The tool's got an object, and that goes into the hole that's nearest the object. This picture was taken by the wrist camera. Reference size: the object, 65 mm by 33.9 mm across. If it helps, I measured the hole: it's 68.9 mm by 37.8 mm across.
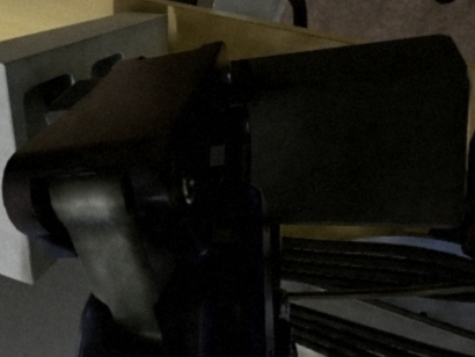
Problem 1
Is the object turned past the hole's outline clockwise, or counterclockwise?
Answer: counterclockwise
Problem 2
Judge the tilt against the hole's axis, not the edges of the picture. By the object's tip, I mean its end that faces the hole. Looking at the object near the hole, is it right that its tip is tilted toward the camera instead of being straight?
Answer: No
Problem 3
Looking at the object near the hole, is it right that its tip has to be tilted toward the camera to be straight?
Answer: Yes
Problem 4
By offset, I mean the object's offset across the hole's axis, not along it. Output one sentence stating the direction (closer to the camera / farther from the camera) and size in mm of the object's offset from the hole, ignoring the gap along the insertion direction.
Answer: The object is 4.7 mm farther from the camera.
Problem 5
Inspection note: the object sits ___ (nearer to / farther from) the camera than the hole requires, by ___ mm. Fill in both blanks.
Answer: Farther from, 4.7 mm
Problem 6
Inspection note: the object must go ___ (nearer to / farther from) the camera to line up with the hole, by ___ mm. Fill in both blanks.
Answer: Nearer to, 4.7 mm
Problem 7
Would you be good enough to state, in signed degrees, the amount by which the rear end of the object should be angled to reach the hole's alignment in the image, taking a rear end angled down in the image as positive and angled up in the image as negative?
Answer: +12°
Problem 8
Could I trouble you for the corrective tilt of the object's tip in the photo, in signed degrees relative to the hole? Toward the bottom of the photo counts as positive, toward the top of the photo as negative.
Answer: -12°
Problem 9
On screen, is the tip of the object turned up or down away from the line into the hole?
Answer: down
